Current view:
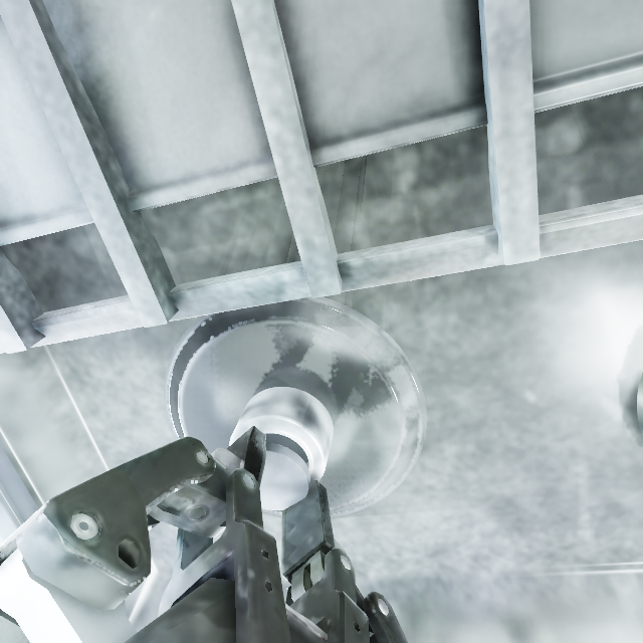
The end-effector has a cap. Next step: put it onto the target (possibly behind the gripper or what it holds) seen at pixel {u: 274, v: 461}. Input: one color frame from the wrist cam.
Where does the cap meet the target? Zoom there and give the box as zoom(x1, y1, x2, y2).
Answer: zoom(200, 400, 330, 530)
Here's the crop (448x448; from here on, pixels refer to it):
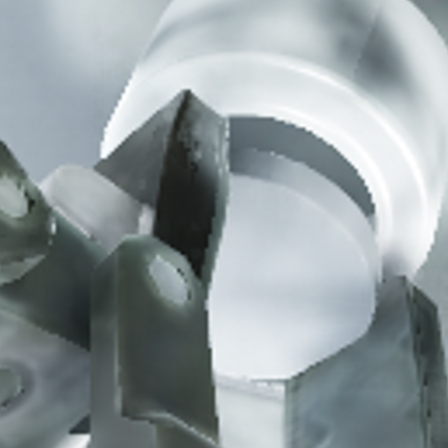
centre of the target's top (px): (258, 212)
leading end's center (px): (249, 248)
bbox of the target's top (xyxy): [135, 108, 383, 310]
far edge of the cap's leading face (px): (216, 335)
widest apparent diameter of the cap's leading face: 270 px
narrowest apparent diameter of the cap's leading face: 194 px
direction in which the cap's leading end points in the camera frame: [0.14, -0.43, 0.89]
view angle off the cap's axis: 47 deg
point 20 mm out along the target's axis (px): (214, 328)
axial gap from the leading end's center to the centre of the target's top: 2.2 mm
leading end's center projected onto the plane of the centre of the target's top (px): (253, 236)
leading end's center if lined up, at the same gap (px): (253, 224)

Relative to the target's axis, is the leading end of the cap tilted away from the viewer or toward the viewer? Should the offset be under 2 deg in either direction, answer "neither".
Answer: toward

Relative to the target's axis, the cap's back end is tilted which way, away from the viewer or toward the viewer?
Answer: away

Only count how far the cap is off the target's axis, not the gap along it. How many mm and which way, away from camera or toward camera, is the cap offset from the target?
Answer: 4.0 mm away from the camera.

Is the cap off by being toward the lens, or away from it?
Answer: Away from the lens, 4.0 mm.

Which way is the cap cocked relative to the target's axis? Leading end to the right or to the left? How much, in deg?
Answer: 1 deg left

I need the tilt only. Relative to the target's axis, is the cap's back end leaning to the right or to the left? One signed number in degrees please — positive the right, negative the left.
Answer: 1
